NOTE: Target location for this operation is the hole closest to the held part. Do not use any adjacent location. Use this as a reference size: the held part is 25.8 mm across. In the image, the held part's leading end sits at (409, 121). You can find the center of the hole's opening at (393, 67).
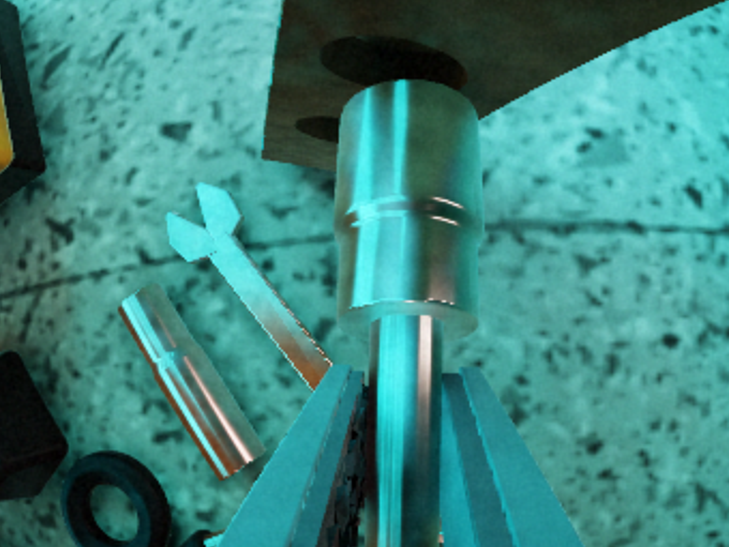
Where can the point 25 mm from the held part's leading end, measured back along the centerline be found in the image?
(408, 233)
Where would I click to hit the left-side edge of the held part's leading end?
(340, 117)
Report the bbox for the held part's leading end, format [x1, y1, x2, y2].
[340, 77, 478, 158]
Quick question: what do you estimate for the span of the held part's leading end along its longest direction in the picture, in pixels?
138
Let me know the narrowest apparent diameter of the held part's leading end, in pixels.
81
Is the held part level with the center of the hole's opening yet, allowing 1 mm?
No
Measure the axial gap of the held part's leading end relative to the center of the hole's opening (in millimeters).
9.8
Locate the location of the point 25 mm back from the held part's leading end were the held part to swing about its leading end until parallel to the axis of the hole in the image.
(386, 245)
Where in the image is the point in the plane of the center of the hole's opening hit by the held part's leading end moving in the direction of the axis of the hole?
(418, 76)
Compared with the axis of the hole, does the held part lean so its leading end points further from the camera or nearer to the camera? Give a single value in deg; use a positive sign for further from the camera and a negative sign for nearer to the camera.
21.8
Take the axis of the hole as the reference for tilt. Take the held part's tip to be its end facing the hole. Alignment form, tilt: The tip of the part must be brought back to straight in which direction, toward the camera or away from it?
The tip must be brought back 21.8° toward the camera.
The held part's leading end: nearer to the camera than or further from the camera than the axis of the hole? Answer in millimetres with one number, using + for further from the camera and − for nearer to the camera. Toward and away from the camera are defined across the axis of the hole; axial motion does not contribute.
2.5
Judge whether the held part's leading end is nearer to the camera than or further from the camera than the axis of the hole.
Further
